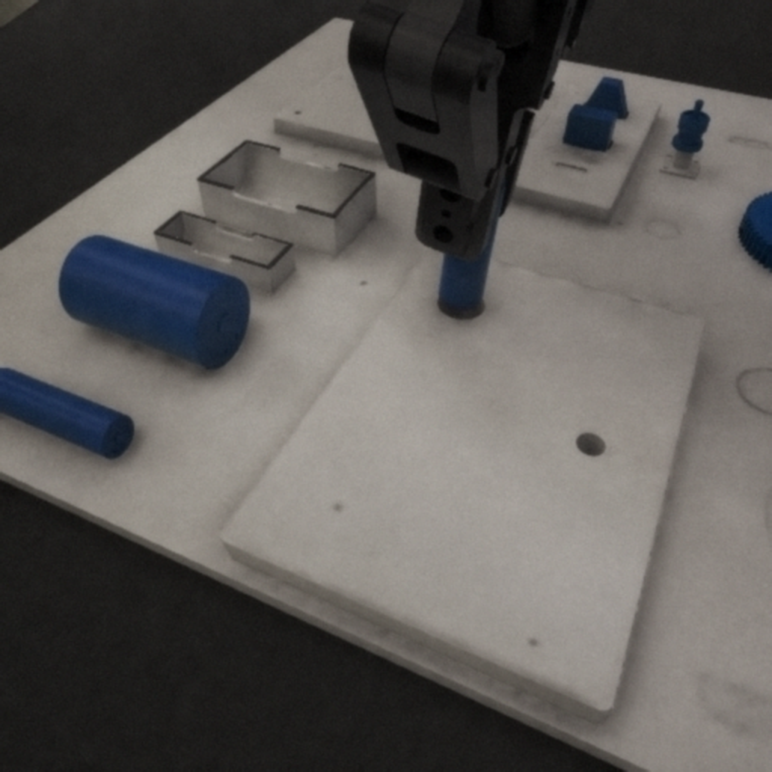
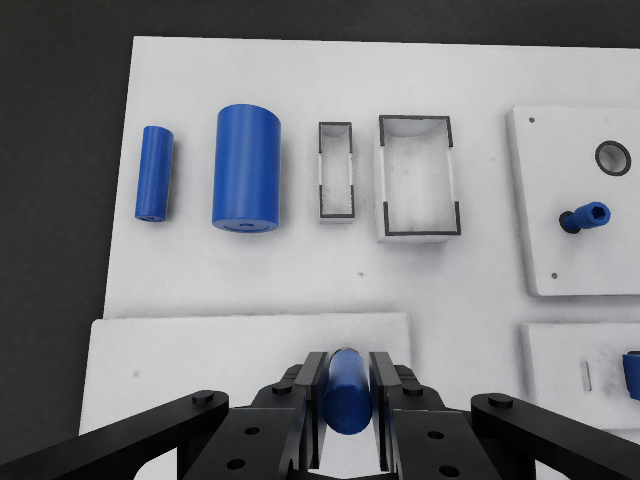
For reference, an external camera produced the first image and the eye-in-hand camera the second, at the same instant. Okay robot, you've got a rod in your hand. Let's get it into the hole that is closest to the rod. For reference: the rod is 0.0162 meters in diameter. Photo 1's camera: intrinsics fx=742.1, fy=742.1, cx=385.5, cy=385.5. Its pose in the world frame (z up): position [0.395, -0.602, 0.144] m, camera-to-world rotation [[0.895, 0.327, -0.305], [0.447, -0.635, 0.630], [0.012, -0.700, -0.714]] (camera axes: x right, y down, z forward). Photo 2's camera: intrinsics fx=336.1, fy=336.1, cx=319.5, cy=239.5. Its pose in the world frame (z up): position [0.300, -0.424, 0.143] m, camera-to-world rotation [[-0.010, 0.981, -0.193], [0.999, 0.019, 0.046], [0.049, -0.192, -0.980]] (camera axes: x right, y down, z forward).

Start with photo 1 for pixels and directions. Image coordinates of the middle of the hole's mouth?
(461, 303)
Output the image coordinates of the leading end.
(460, 294)
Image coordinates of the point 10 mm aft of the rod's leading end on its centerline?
(463, 275)
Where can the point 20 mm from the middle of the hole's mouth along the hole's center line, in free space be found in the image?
(466, 258)
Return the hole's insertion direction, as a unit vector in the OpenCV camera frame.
[-0.01, 0.70, 0.71]
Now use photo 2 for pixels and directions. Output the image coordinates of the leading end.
(347, 366)
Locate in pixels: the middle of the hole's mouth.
(346, 366)
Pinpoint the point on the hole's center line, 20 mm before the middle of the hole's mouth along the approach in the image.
(352, 374)
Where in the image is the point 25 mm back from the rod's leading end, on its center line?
(347, 383)
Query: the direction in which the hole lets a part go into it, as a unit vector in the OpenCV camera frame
[-0.05, 0.19, 0.98]
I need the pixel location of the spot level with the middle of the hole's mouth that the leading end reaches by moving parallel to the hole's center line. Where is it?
(346, 364)
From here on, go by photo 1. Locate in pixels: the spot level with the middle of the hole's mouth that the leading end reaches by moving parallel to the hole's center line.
(459, 303)
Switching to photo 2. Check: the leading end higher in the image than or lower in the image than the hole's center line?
Higher
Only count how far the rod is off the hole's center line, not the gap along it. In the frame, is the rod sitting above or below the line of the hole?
Above
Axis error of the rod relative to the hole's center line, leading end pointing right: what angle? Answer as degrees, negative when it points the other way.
8
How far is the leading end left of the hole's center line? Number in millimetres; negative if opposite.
-0.1
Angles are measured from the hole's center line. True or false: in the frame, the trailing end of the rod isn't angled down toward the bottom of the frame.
False
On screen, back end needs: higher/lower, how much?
Higher, 5°
